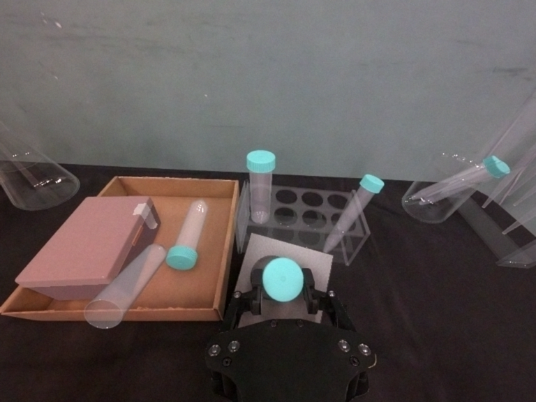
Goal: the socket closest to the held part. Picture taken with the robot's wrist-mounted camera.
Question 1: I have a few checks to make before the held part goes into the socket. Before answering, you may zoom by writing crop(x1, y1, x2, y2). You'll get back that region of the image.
crop(210, 230, 310, 330)
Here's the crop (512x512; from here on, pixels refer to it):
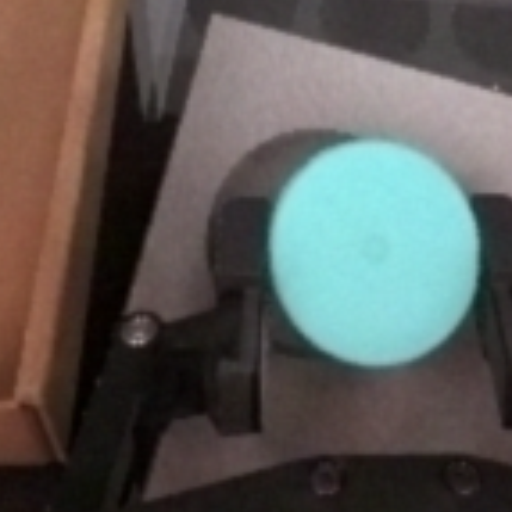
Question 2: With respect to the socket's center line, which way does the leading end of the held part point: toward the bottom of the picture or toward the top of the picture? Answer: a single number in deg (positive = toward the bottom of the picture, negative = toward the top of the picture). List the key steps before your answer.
Leading end at (370, 246)
10 mm back along its center line: (373, 248)
If it were straight, that would be at (375, 256)
The difference has a component of 8.2 px toward the top of the picture
At about 6.54 px/mm, that's 8.2 / 6.54 = 1.3 mm
Its rear end leans asin(1.3 / 10) = 7° that way, so its leading end points toward the bottom of the picture
=> 7
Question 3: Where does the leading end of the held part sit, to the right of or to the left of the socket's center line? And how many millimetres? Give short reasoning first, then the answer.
Leading end at (370, 246), socket at (315, 241)
Gap along the axis ≈ 12.2 mm
Pushed straight in, it lands at (364, 235)
Its miss has a component of 49.0 px to the right
Scale that way ≈ 5.44 px/mm
Offset = 49.0 / 5.44 = 9.0 mm
=> 9.0 mm right
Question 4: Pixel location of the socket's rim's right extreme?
(424, 241)
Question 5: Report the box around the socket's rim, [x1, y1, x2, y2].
[205, 128, 424, 360]
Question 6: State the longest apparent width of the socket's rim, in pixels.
232
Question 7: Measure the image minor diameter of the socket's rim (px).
218
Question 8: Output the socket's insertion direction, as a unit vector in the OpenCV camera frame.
[-0.02, 0.21, 0.98]
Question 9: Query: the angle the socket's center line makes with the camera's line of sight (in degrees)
9
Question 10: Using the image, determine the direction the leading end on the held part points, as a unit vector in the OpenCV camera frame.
[0.01, 0.33, 0.94]
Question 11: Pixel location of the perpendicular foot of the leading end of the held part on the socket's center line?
(317, 253)
